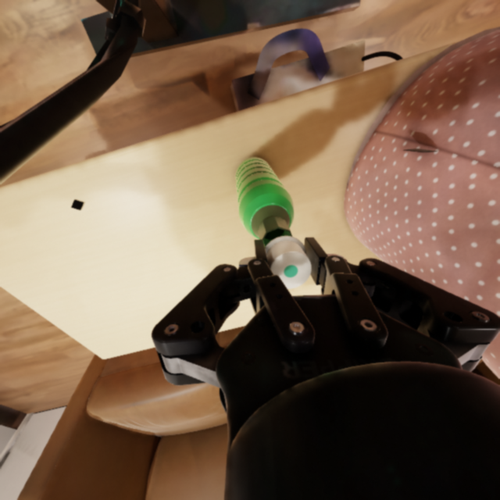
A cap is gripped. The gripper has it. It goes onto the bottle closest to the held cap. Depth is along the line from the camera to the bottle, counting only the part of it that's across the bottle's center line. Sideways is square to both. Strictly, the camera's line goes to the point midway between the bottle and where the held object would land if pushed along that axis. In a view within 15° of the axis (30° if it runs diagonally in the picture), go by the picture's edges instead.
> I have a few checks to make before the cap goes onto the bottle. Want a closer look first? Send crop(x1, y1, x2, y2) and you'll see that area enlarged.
crop(240, 180, 340, 280)
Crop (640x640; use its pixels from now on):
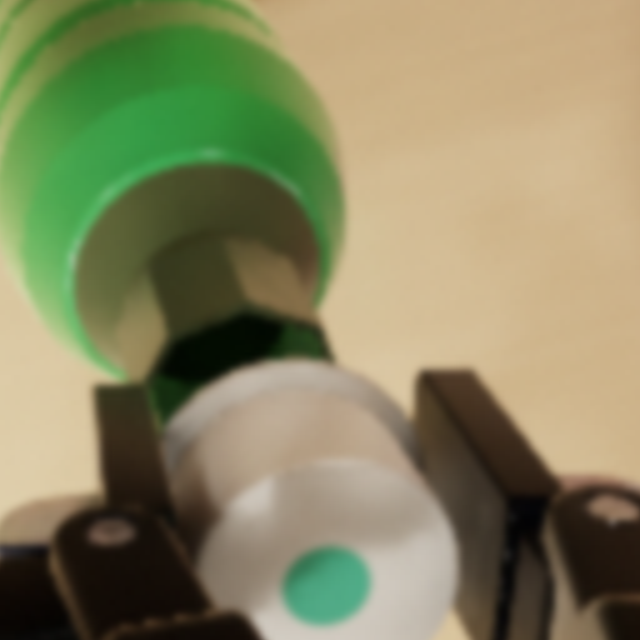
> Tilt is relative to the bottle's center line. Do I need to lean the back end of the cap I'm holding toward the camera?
No.
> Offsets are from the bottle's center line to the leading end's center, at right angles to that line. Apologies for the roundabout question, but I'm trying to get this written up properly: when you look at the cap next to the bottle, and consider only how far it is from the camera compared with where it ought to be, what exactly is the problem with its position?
It's too far from the camera
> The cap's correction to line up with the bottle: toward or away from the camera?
Toward
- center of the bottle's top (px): (239, 398)
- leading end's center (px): (281, 492)
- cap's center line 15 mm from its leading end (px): (309, 549)
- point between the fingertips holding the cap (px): (276, 445)
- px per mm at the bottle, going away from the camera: 6.0
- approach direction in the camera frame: [-0.09, -0.57, 0.82]
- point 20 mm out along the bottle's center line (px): (271, 484)
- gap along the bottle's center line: 19.2 mm
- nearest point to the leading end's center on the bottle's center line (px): (269, 480)
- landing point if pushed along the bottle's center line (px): (249, 409)
